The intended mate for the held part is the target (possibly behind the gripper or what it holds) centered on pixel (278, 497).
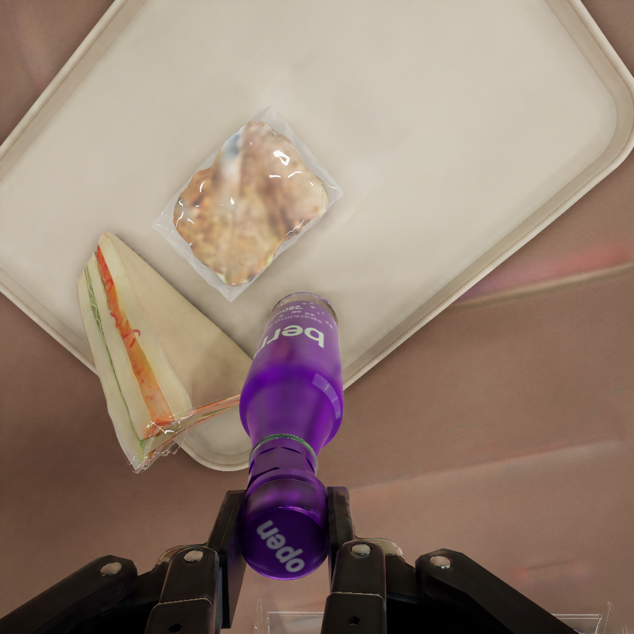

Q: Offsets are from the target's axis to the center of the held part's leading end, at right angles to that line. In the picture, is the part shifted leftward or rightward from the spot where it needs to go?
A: It's shifted rightward.

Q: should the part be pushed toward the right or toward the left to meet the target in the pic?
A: toward the left

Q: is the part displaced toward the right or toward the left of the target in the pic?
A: toward the right

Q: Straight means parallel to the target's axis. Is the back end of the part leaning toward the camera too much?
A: Yes

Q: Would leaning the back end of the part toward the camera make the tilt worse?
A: Yes

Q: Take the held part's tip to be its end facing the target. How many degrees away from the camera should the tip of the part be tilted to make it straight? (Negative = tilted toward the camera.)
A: -2.8°
